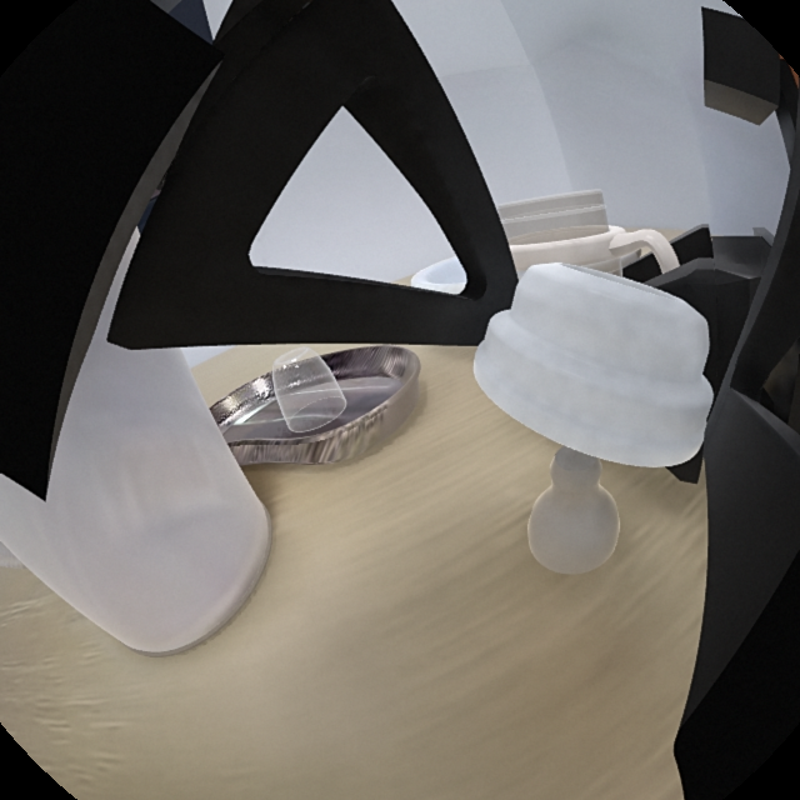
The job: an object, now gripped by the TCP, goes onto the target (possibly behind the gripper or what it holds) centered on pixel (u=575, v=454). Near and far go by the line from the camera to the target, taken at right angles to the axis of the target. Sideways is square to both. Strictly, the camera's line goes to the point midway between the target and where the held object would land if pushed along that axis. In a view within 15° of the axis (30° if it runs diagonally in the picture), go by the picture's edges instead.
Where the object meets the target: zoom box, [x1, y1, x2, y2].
[410, 220, 770, 580]
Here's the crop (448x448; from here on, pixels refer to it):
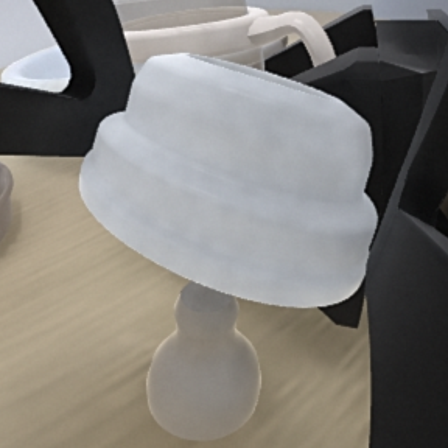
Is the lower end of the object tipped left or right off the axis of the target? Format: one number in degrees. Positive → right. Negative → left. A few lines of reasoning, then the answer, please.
Lower end at (225, 213)
20 mm back along its center line: (258, 98)
If it were straight, that would be at (216, 97)
The difference has a component of 42.9 px right
At about 6.27 px/mm, that's 42.9 / 6.27 = 6.8 mm
Its upper end leans asin(6.8 / 20) = 20° that way, so its lower end points left
=> -20
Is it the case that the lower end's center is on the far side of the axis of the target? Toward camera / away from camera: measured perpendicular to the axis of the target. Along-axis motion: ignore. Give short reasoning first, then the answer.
Lower end at (225, 213), target at (206, 291)
Gap along the axis ≈ 12.8 mm
Pushed straight on, it lands at (226, 274)
Its miss has a component of 16.9 px to the far side
Scale that way ≈ 3.53 px/mm
Offset = 16.9 / 3.53 = 4.8 mm
=> Yes
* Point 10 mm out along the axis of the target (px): (205, 244)
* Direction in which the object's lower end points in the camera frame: [-0.08, 0.87, 0.48]
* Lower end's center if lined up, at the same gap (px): (204, 229)
